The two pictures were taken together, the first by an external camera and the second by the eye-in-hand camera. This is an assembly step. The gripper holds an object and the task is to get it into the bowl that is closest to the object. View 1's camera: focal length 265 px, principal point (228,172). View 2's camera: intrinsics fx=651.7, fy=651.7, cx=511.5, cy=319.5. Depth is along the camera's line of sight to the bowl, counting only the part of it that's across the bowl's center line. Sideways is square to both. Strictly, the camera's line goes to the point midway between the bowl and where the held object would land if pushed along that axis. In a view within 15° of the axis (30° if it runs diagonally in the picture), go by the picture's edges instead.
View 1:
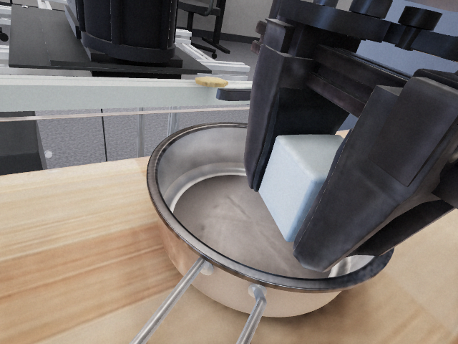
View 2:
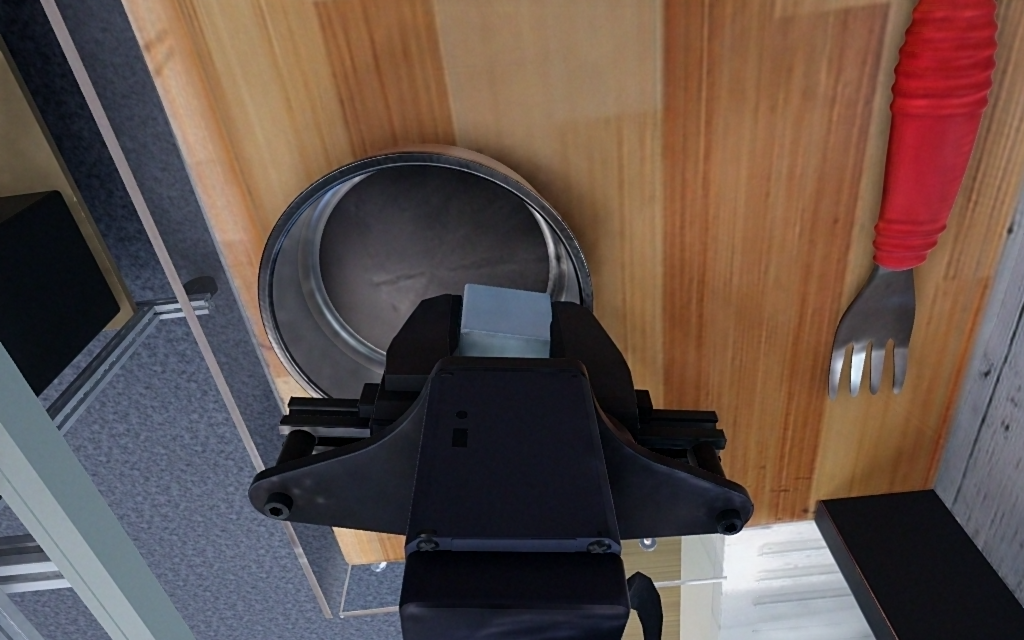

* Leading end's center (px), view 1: (302,211)
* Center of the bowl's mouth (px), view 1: (271,176)
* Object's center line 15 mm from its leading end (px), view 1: (319,175)
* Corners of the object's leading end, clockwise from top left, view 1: (256,190), (315,187), (354,234), (285,244)
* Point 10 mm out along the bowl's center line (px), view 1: (279,155)
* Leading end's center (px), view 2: (502,323)
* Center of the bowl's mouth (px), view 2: (427,316)
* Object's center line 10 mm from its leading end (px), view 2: (502,344)
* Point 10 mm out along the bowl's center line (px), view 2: (423,335)
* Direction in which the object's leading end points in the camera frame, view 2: [0.00, -0.56, 0.83]
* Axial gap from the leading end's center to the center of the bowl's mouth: 2 mm
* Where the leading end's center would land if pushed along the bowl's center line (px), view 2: (502,319)
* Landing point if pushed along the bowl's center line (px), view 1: (300,215)

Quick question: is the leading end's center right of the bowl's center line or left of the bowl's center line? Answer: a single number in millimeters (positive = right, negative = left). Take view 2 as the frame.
+21

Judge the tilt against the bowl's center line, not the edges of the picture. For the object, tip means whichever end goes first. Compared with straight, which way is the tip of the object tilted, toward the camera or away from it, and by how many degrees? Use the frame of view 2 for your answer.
Toward the camera, 2.2°

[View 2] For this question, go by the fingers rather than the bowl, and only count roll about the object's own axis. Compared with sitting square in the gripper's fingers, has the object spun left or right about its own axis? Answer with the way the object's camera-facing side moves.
Right
